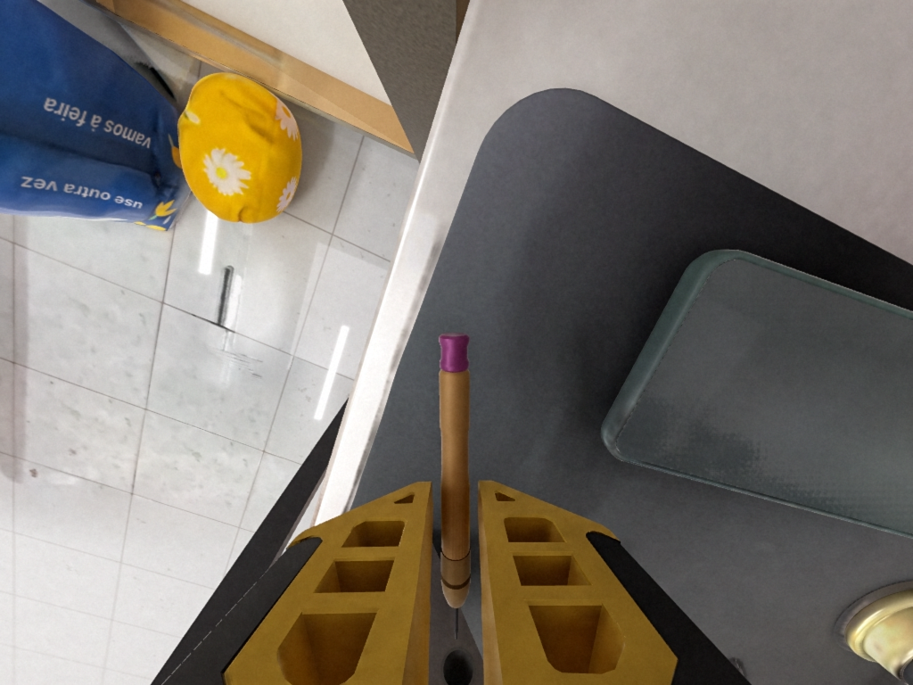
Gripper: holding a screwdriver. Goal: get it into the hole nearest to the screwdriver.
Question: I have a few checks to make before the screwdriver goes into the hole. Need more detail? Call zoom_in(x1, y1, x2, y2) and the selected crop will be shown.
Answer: zoom_in(330, 505, 510, 685)
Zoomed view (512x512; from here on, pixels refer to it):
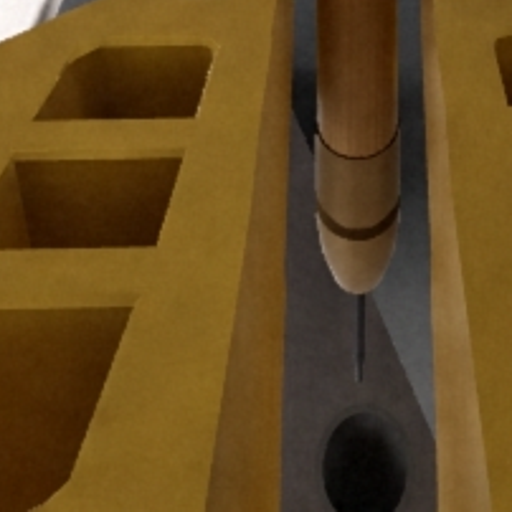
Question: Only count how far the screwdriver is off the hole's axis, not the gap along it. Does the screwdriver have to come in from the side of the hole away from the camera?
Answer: Yes
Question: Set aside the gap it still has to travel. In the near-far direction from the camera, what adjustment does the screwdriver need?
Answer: Move it nearer the camera.
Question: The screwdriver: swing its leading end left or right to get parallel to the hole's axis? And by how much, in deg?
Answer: 0 degrees
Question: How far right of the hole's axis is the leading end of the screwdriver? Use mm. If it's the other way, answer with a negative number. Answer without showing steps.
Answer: -0.5
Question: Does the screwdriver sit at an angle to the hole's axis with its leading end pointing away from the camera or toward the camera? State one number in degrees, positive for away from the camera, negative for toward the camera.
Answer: -8
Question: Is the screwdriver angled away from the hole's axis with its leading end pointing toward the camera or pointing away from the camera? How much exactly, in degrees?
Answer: toward, 8 degrees
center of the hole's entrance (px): x=364, y=467
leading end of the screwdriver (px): x=359, y=379
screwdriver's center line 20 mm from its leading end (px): x=358, y=227
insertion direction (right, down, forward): [0.01, 0.95, 0.32]
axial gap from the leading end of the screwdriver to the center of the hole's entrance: 14.6 mm
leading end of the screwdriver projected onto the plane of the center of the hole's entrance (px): x=360, y=460
